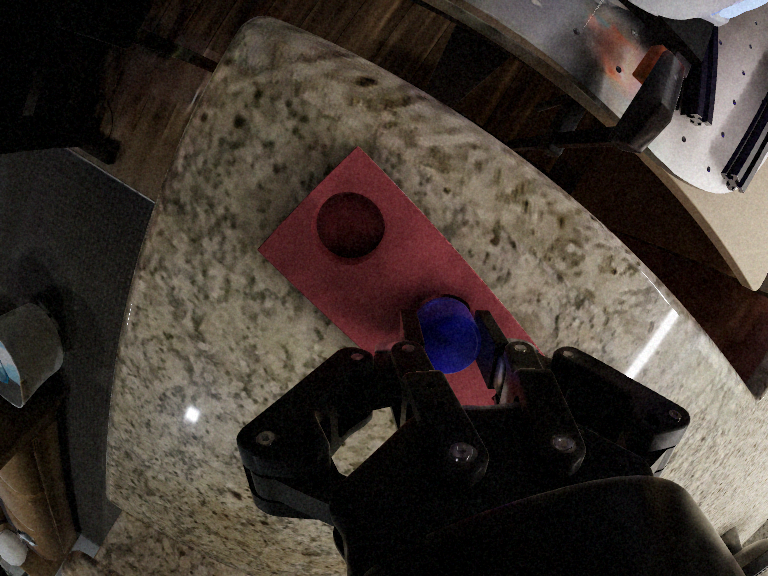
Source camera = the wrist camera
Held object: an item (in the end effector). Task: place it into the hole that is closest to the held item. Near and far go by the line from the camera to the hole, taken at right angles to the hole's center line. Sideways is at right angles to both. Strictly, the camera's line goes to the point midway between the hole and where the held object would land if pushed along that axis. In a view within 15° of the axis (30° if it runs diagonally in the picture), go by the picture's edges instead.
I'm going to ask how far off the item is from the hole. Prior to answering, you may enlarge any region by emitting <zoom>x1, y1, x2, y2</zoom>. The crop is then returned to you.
<zoom>360, 240, 490, 370</zoom>
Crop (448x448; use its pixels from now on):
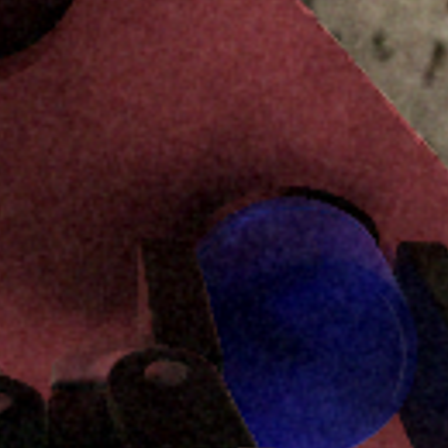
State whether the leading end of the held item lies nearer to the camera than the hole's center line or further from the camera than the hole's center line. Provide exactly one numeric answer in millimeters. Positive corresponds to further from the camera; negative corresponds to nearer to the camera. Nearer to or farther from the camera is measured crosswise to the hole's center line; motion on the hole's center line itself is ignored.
-2
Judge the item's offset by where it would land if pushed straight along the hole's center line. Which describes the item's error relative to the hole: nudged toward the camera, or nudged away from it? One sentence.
It's nudged toward the camera.
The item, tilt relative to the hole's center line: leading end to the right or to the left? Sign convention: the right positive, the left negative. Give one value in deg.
0
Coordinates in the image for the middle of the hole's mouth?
[284, 297]
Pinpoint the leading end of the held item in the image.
[283, 295]
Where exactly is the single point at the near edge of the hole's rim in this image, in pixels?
[249, 193]
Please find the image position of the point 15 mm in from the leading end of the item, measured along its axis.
[300, 343]
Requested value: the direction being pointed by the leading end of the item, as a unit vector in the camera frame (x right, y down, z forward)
[-0.01, -0.33, 0.94]
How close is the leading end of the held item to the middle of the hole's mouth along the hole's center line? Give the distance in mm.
3 mm
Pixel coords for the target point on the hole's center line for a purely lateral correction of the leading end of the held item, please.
[287, 306]
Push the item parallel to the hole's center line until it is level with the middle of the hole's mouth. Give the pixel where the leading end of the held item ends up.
[280, 287]
